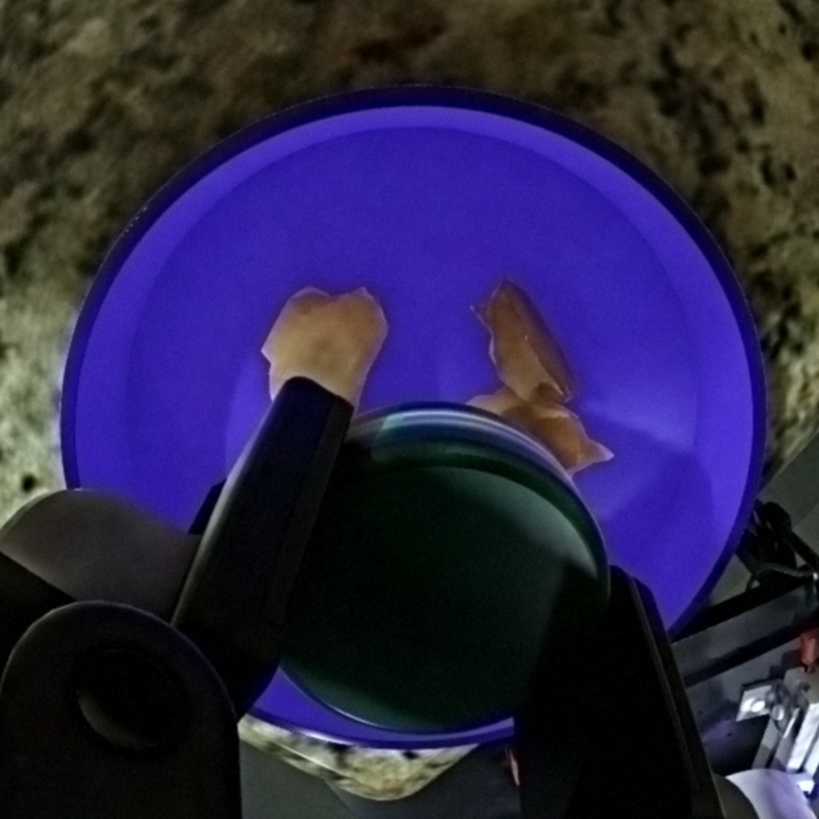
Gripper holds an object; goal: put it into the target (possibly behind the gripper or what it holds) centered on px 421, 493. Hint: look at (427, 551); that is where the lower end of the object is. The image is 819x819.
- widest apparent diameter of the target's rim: 678 px
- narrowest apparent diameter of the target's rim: 632 px
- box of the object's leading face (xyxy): [271, 399, 581, 669]
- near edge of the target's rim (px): (387, 105)
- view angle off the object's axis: 31 degrees
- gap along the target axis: 16.2 mm
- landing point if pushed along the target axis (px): (421, 494)
